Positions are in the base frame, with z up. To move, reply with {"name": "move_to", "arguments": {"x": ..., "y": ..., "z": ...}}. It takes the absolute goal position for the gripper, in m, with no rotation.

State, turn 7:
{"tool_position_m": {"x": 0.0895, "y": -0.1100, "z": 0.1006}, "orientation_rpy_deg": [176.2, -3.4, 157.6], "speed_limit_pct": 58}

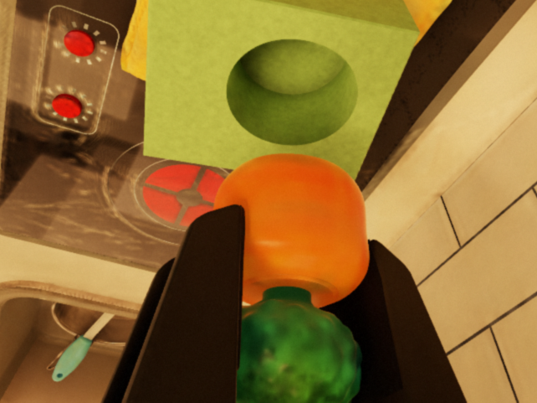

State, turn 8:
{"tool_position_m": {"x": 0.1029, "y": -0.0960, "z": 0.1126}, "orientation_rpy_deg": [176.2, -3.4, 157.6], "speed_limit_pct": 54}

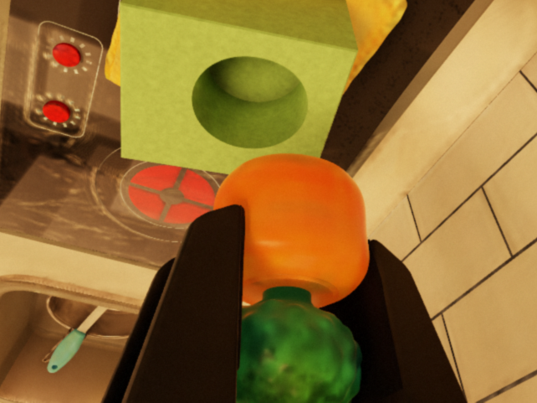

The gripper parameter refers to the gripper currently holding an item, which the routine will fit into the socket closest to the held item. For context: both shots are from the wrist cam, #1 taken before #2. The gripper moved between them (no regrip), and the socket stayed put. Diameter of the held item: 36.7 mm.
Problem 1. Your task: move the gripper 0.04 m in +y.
{"name": "move_to", "arguments": {"x": 0.1029, "y": -0.0560, "z": 0.1126}}

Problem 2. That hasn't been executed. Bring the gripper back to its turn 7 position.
{"name": "move_to", "arguments": {"x": 0.0895, "y": -0.1100, "z": 0.1006}}

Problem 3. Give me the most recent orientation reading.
[176.2, -3.4, 157.6]
